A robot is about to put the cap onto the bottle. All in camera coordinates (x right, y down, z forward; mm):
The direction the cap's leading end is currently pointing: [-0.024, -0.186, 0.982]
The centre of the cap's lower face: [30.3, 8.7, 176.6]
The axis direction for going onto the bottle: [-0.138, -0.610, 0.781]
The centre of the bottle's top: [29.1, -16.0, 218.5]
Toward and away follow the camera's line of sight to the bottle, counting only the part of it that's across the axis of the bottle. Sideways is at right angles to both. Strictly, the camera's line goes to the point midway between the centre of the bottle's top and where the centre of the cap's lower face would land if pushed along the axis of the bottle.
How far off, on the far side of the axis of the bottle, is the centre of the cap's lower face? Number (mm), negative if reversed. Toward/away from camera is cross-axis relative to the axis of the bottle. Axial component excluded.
-8.0
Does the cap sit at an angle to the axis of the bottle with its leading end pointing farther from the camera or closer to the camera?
Farther
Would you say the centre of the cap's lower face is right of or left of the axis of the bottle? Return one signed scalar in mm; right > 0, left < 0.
-2.6
